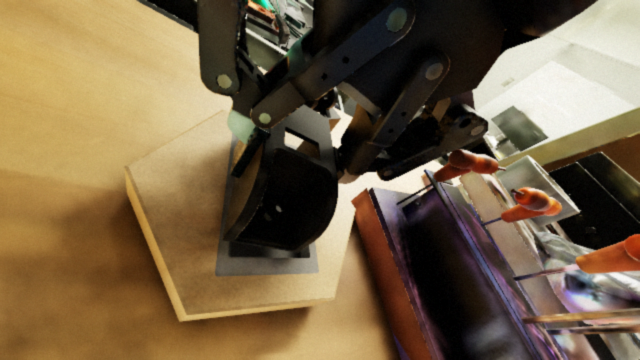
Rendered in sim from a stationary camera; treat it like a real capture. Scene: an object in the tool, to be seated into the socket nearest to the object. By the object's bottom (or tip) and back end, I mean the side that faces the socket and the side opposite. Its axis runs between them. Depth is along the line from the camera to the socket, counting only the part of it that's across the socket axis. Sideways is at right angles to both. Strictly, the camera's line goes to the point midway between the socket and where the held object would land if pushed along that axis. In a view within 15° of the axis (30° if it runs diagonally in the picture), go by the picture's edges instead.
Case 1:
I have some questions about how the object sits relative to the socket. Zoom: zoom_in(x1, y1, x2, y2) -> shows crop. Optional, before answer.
zoom_in(170, 70, 380, 280)
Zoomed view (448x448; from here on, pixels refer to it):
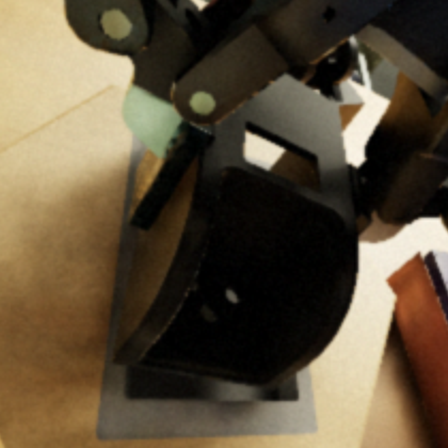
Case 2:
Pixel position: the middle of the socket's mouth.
(218, 262)
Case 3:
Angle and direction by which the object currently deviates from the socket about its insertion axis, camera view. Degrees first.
5° clockwise
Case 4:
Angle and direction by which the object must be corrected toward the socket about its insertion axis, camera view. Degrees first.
5° counterclockwise
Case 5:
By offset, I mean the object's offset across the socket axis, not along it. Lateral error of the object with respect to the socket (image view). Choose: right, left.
Left
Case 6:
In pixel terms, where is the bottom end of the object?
(211, 250)
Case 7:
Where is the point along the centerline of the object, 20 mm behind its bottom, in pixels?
(243, 214)
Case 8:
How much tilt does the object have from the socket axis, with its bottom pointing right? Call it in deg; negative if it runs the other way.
-3
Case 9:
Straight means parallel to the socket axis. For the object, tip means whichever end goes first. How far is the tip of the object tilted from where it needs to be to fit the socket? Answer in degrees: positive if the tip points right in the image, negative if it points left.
-3°
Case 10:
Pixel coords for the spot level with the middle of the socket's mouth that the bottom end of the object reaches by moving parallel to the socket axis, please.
(207, 255)
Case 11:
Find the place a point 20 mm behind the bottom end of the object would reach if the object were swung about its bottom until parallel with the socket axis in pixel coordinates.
(239, 214)
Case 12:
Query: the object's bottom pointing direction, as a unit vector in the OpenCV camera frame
[-0.60, 0.52, 0.61]
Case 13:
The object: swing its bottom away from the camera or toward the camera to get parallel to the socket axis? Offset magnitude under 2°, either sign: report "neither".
Away
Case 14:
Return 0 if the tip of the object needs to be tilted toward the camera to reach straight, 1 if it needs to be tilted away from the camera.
1
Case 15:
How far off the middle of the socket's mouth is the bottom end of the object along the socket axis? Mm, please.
3.2 mm
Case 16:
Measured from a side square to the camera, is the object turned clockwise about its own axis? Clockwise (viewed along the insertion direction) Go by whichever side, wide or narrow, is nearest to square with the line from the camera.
No
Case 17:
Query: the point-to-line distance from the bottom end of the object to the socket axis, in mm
4.1 mm
